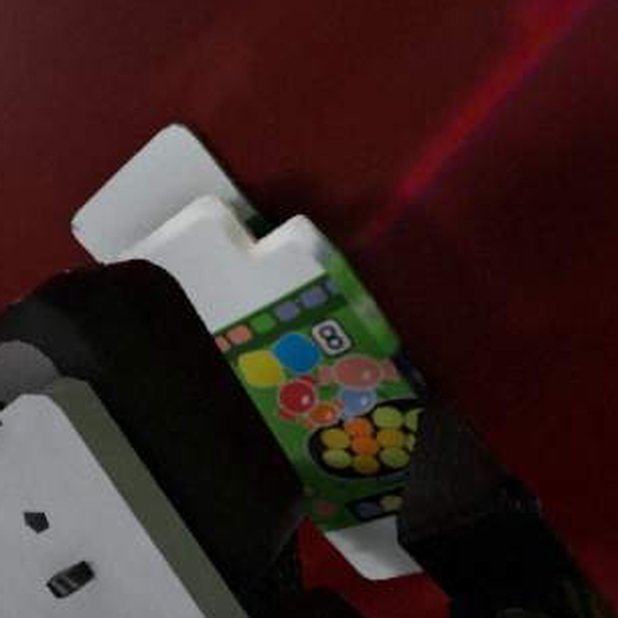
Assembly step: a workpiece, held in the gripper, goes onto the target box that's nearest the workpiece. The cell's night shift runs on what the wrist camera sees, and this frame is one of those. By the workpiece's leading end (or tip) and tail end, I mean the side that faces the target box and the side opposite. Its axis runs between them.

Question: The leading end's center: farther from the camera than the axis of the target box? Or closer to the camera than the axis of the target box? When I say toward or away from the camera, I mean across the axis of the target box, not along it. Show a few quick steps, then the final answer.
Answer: Leading end at (329, 418), target box at (262, 369)
Gap along the axis ≈ 20.8 mm
Pushed straight on, it lands at (335, 373)
Its miss has a component of 10.0 px closer to the camera
Scale that way ≈ 2.63 px/mm
Offset = 10.0 / 2.63 = 3.8 mm
=> Closer
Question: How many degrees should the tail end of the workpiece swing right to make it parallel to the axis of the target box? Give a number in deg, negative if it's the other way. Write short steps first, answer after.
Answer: Leading end at (329, 418)
10 mm back along its center line: (321, 442)
If it were straight, that would be at (326, 443)
The difference has a component of 5.1 px left
At about 3.73 px/mm, that's 5.1 / 3.73 = 1.4 mm
Its tail end leans asin(1.4 / 10) = 8° that way, so its leading end points right
=> 8
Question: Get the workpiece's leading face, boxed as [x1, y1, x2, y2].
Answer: [99, 198, 504, 575]
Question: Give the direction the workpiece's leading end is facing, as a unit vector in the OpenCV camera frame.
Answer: [0.27, -0.69, 0.68]
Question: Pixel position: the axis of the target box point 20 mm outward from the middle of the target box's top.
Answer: (251, 412)
